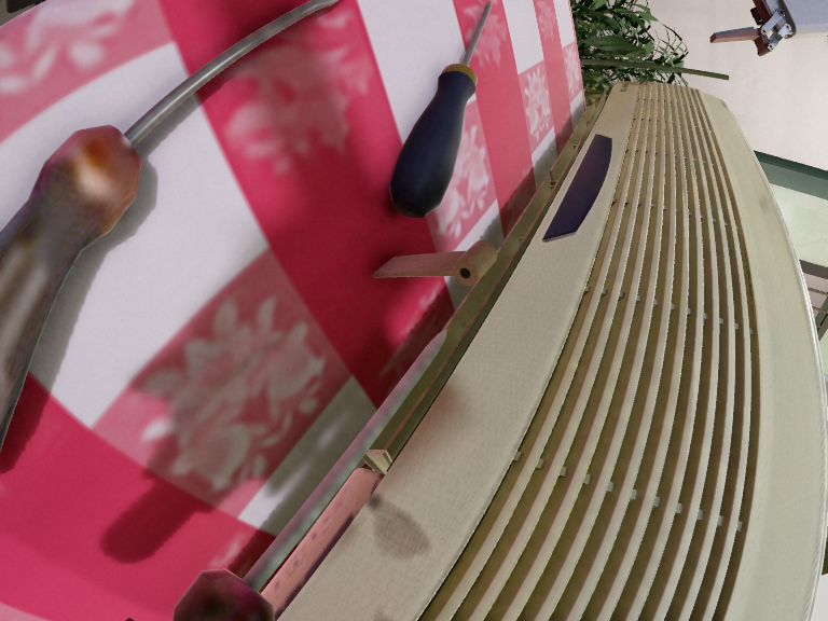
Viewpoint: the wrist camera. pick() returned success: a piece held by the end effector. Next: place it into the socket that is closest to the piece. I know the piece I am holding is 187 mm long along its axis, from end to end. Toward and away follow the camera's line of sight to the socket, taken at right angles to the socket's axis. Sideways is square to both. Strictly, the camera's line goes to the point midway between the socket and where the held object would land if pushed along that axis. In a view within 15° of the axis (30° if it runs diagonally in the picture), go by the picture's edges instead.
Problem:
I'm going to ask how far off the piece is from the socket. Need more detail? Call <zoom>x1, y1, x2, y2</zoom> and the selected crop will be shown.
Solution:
<zoom>400, 230, 590, 420</zoom>
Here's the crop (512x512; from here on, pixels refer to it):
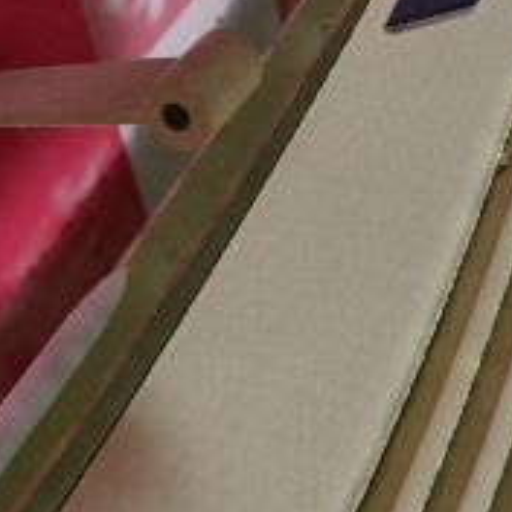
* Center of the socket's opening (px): (175, 117)
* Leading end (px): (125, 269)
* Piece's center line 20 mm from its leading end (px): (56, 363)
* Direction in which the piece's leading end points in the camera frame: [0.47, -0.53, 0.70]
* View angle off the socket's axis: 42.8 degrees
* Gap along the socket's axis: 32.9 mm
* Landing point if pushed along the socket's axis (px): (231, 144)
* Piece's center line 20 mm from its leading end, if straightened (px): (42, 365)

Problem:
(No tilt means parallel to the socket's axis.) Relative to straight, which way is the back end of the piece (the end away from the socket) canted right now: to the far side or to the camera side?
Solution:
Camera side

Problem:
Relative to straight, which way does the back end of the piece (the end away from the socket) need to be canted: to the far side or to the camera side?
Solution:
Far side

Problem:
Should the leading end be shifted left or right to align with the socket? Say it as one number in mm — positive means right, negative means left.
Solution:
-9.4

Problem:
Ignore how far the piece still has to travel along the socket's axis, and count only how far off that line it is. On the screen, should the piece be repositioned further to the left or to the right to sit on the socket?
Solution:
It should be repositioned further to the left.
